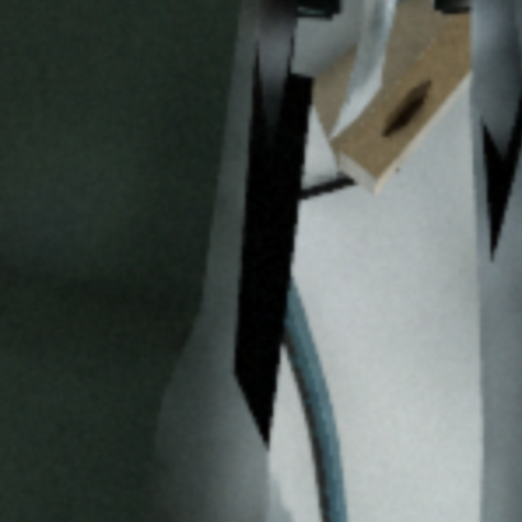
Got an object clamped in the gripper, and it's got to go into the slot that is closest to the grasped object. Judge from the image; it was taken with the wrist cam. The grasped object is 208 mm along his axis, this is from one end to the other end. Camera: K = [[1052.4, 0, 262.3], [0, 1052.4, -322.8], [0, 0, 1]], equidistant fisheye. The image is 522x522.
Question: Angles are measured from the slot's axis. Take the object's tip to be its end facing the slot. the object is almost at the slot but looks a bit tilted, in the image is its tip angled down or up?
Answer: its tip is angled up.
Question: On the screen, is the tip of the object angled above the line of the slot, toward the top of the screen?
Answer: Yes
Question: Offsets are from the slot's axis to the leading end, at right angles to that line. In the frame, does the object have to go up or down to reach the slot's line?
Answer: It has to go up in the frame.
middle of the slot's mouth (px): (407, 109)
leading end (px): (355, 114)
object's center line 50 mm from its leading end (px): (356, 72)
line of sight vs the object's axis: 9 deg
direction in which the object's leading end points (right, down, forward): [0.08, 0.54, 0.84]
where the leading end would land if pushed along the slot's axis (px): (355, 117)
